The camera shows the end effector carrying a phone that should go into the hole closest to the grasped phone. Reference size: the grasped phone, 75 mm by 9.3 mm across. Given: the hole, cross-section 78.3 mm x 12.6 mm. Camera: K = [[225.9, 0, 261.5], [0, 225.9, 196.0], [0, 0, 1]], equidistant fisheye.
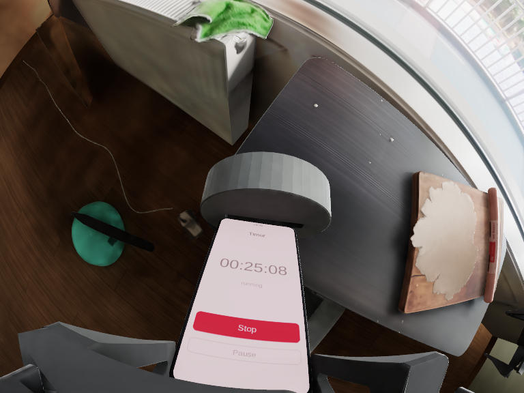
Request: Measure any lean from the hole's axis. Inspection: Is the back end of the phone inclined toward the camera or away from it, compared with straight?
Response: The back end is inclined 35° toward the camera.
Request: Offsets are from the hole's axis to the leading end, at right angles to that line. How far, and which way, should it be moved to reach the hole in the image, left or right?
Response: 7 mm right
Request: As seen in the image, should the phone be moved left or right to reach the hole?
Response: Right
